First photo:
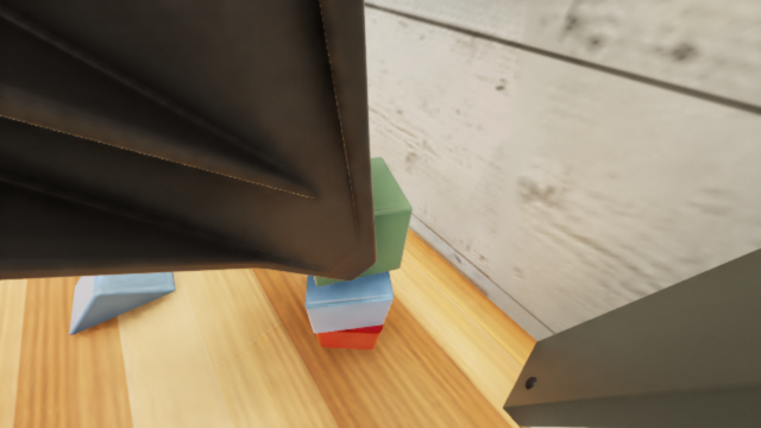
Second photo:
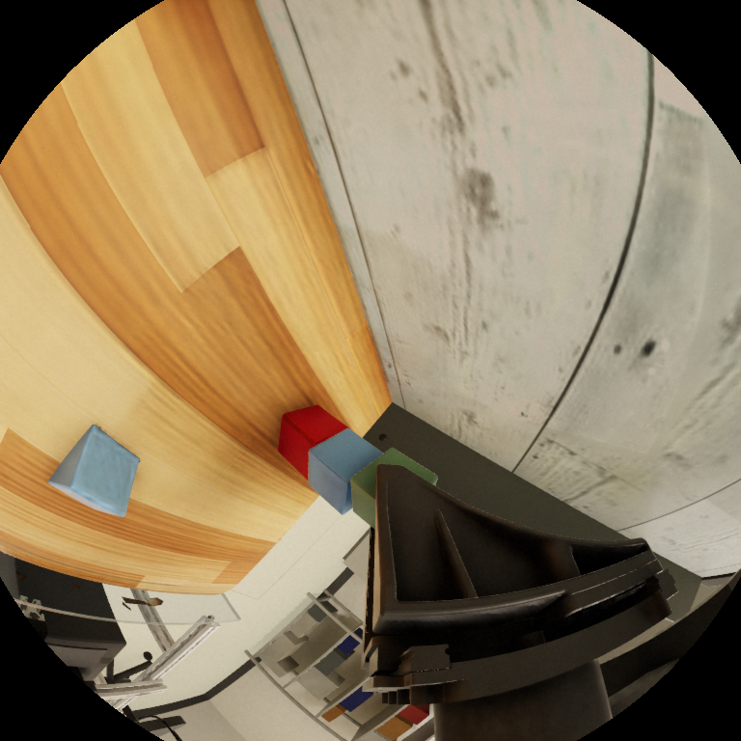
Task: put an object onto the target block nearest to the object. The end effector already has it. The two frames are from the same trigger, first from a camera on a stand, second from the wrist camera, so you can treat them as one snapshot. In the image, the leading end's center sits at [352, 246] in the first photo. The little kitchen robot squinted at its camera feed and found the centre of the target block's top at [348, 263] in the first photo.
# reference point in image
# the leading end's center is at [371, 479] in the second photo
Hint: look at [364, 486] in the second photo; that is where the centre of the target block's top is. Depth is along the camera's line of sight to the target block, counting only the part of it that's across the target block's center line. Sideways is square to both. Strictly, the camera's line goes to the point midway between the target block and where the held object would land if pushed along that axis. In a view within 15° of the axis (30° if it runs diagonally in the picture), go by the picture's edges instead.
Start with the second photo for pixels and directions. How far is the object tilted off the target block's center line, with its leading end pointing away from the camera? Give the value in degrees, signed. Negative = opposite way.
6

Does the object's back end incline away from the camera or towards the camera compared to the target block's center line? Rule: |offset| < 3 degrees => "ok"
Towards

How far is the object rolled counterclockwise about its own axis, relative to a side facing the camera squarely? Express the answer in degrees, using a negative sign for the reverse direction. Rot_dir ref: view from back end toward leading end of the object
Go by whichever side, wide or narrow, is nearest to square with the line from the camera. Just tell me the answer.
-30

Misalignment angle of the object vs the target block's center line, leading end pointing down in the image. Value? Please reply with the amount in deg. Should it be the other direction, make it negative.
0

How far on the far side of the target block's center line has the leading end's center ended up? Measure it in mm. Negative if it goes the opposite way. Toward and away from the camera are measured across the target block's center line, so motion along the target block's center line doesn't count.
-4.0

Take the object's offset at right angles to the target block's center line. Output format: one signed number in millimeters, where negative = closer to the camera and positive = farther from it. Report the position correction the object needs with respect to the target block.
4.0

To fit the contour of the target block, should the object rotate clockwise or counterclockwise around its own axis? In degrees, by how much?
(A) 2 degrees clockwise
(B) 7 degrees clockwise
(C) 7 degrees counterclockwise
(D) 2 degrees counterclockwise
B

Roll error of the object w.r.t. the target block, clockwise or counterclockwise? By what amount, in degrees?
Counterclockwise, 7 degrees
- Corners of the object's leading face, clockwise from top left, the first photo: [310, 225], [378, 215], [401, 269], [316, 289]
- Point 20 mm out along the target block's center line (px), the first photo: [350, 228]
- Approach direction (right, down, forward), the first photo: [-0.12, 0.68, 0.72]
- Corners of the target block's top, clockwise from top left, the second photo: [348, 483], [387, 454], [378, 488], [342, 516]
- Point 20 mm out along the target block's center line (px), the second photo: [394, 509]
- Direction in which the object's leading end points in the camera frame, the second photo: [-0.72, -0.36, 0.60]
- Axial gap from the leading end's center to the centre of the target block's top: 1.9 mm
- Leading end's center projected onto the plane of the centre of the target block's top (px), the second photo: [368, 477]
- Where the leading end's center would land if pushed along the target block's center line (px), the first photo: [352, 248]

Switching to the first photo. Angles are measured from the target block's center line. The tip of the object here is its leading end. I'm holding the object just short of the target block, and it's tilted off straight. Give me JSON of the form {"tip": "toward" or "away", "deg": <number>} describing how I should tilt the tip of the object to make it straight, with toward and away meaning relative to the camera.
{"tip": "away", "deg": 4}

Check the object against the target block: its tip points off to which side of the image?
Right

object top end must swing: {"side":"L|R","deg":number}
{"side":"R","deg":4}
